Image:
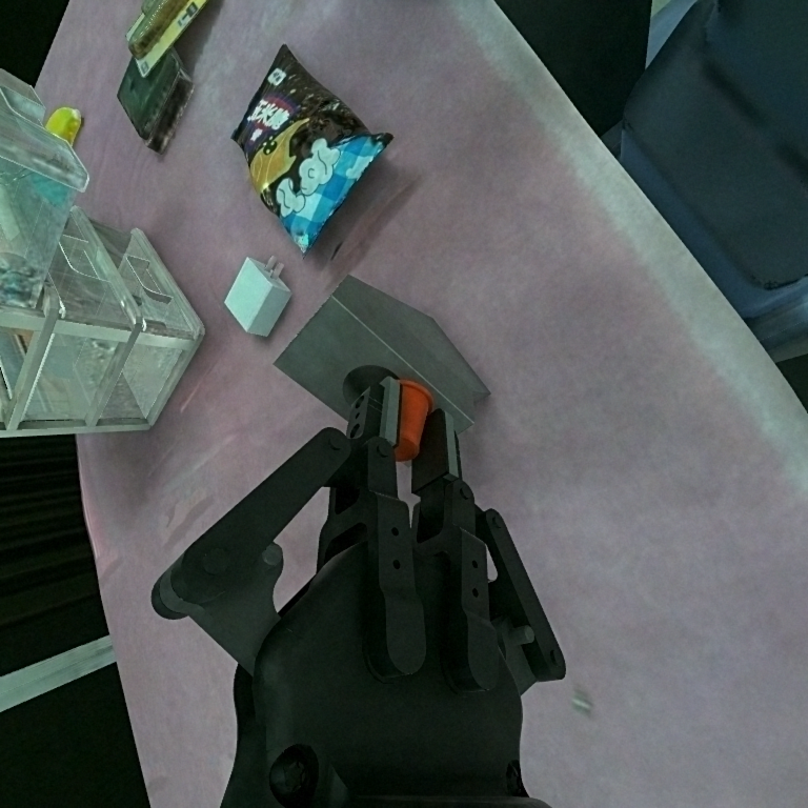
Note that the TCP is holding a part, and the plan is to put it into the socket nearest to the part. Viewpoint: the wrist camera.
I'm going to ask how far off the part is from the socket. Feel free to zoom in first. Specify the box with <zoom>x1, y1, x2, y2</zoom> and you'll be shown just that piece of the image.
<zoom>320, 310, 530, 520</zoom>
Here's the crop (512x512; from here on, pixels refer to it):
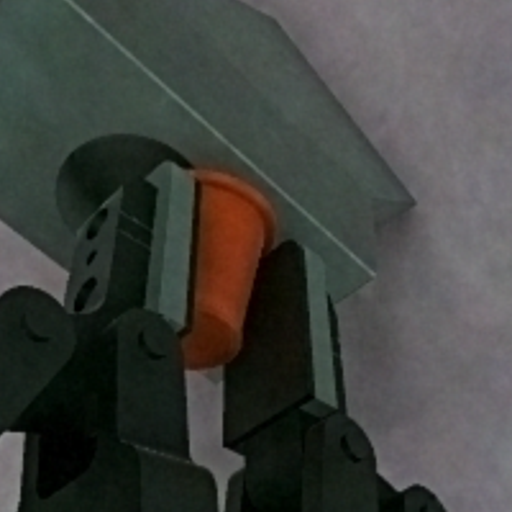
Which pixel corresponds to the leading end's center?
(200, 221)
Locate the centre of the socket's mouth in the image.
(131, 202)
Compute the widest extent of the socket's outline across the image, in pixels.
157
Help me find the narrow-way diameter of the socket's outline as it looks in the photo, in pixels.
127
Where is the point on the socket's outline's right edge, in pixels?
(207, 222)
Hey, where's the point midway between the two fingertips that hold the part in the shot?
(213, 259)
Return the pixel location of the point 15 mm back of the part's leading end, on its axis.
(191, 279)
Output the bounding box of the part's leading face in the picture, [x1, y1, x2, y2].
[125, 167, 277, 268]
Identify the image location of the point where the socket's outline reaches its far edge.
(118, 261)
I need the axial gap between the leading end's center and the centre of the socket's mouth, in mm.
5
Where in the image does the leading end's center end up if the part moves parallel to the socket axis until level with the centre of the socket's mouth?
(204, 206)
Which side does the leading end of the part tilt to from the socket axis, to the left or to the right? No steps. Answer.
Left
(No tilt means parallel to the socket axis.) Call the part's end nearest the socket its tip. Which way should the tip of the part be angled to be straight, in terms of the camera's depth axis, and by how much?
Away from the camera, 13°
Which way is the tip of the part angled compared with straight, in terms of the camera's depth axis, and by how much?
Toward the camera, 13°
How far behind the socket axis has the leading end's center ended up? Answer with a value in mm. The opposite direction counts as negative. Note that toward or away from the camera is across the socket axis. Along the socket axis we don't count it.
-4
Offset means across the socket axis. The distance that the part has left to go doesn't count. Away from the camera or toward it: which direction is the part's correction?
Away from the camera.
